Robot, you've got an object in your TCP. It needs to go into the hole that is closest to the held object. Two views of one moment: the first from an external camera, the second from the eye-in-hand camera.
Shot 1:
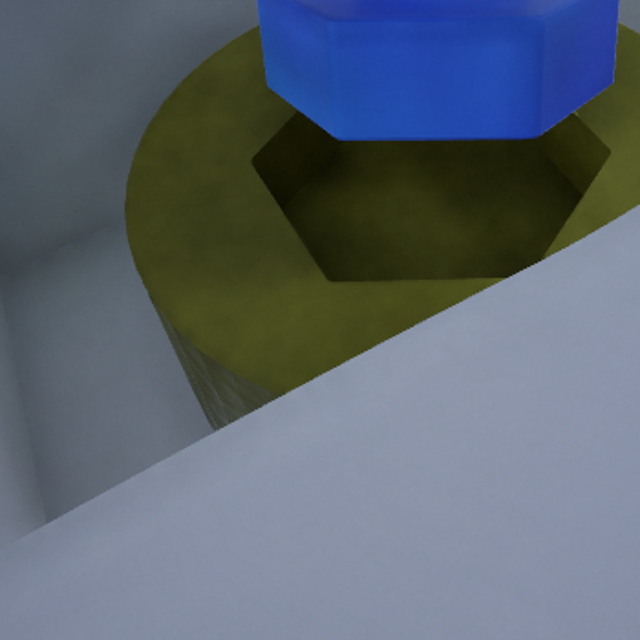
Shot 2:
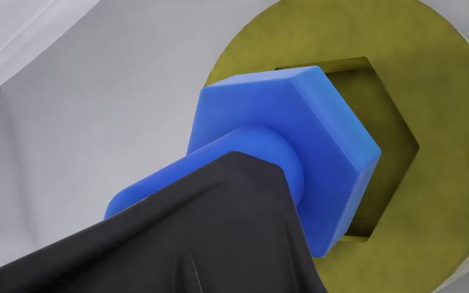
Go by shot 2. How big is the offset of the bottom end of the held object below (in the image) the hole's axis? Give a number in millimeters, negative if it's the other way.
2
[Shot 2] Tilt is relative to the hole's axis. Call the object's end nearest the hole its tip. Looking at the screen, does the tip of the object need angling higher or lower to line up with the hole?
Lower
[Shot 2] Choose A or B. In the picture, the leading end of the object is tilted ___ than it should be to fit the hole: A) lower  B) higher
B
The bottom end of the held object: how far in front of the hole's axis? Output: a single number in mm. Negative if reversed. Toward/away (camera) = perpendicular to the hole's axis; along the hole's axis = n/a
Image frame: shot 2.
-2
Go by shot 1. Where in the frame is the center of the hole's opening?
(430, 156)
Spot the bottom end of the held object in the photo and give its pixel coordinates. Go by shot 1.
(440, 86)
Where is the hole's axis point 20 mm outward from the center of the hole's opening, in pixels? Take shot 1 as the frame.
(422, 45)
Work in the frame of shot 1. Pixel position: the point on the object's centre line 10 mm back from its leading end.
(438, 14)
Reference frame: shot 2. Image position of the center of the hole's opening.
(318, 149)
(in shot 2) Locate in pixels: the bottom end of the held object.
(289, 152)
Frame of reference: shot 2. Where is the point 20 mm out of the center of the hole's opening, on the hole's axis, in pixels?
(280, 144)
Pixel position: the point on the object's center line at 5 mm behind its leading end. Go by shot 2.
(280, 159)
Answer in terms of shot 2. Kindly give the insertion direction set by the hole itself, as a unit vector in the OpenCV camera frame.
[0.58, 0.06, 0.82]
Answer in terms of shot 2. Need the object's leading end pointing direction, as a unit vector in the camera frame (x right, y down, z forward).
[0.55, -0.31, 0.77]
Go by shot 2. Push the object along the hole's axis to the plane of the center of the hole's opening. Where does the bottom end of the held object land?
(311, 154)
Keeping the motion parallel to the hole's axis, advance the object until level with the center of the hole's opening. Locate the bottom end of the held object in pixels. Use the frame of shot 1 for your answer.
(444, 149)
